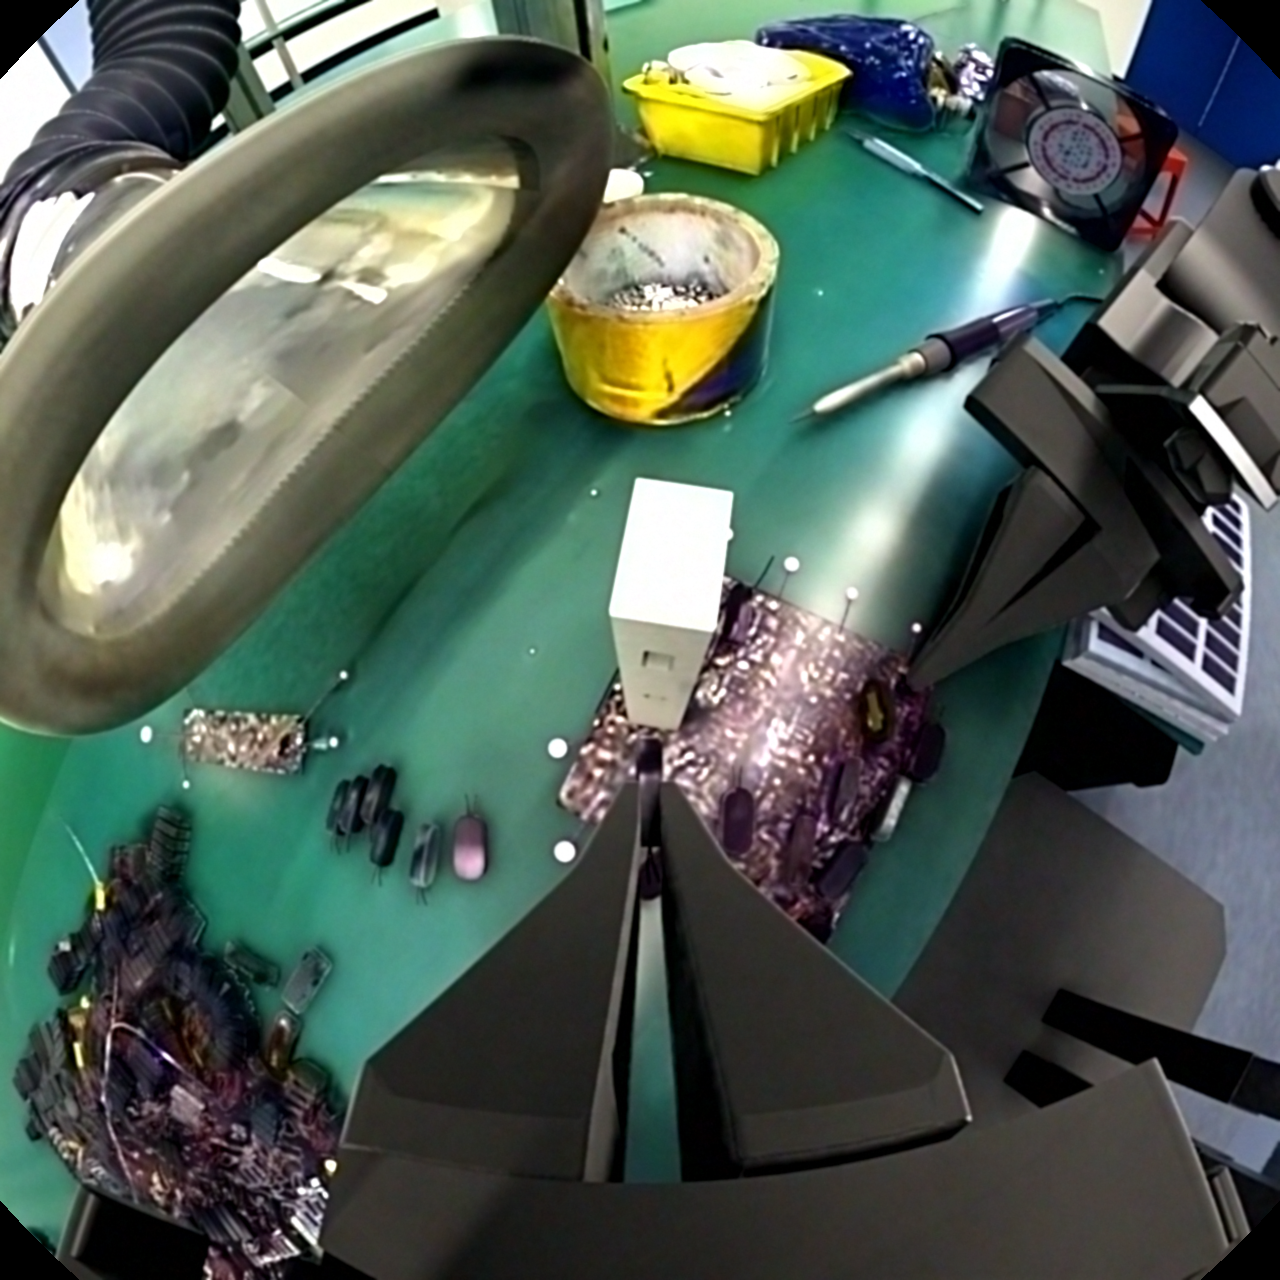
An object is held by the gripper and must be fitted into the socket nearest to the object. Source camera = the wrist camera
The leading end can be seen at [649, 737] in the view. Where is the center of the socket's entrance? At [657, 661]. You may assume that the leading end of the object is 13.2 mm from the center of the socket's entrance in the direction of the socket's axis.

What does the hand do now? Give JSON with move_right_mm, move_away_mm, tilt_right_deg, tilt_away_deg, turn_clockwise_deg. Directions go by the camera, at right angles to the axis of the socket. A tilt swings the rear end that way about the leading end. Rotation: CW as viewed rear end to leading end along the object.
{"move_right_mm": -0.8, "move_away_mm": -8.2, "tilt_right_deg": -10, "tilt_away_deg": 0, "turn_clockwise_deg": 0}
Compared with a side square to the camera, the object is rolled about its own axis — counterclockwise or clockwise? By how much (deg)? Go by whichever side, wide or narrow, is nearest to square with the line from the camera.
0°
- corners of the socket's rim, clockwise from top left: [640, 649], [675, 655], [672, 671], [641, 666]
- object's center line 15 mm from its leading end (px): [649, 813]
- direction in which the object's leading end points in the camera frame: [-0.01, -0.96, 0.29]
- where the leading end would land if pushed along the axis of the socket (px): [659, 672]
